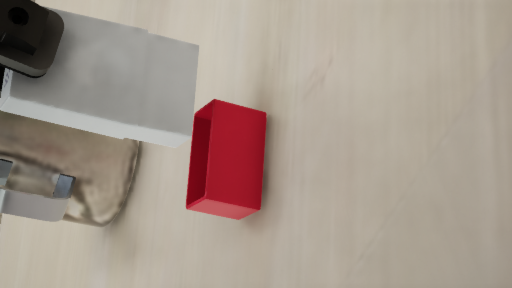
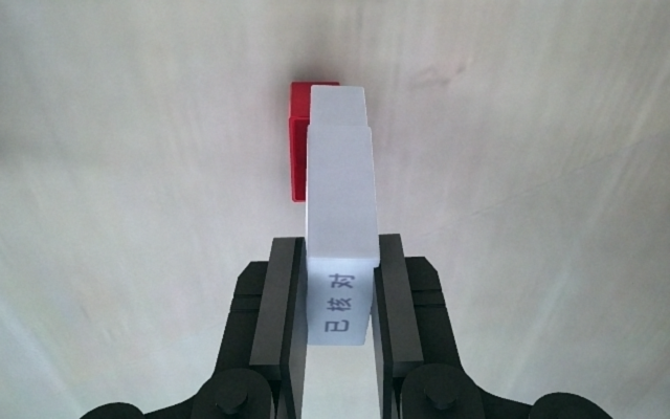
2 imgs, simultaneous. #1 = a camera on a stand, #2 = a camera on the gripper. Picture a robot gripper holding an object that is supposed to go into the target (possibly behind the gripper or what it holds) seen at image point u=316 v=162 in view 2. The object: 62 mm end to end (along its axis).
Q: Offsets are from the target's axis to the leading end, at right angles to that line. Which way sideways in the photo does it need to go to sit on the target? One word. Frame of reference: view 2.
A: left
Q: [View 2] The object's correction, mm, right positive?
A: -6.1 mm
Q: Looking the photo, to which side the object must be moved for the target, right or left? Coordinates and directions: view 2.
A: Left
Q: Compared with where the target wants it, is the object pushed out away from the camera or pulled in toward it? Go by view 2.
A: Pulled in
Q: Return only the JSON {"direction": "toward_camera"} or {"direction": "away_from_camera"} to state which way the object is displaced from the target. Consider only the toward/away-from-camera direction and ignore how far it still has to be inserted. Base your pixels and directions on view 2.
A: {"direction": "toward_camera"}
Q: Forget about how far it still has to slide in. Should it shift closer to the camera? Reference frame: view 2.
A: No
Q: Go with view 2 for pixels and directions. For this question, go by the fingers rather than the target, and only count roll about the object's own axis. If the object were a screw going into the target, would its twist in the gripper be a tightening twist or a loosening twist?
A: It would be a tightening twist of 5.6 degrees.
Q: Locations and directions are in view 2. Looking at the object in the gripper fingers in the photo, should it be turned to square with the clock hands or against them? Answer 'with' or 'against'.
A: against
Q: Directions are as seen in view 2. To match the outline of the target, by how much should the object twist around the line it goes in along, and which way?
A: Anticlockwise, 1.6°.
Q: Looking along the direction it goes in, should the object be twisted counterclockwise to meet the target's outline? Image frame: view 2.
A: Yes.
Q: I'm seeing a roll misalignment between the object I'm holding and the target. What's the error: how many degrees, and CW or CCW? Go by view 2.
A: 1.6° CW
